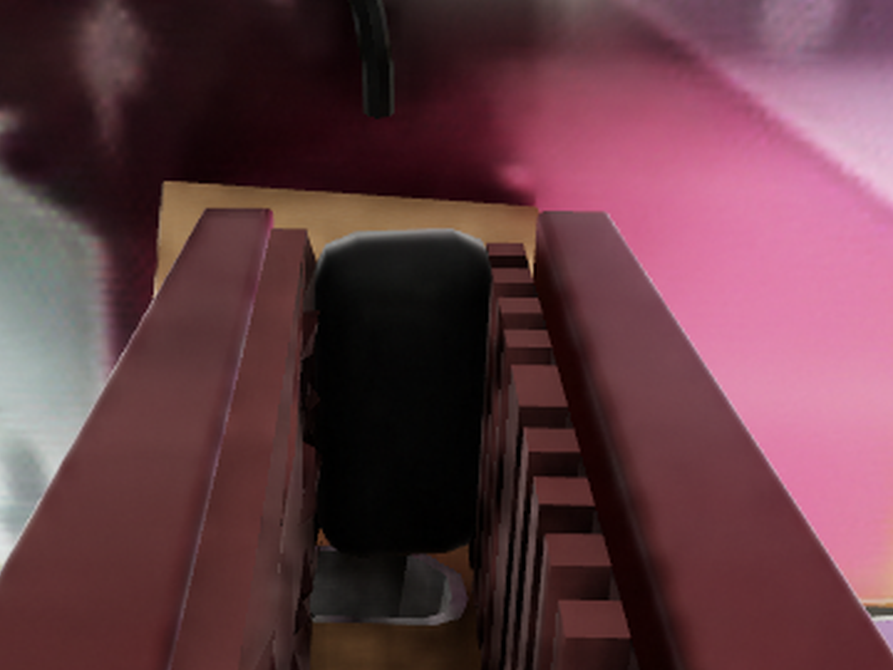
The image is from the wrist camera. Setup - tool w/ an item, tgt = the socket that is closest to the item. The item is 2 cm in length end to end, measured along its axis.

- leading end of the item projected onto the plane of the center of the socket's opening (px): (391, 584)
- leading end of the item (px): (397, 542)
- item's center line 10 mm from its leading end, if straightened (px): (419, 398)
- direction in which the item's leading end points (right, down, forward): [0.00, 0.85, 0.52]
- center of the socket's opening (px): (364, 583)
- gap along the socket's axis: 3.2 mm
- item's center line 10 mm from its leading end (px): (401, 398)
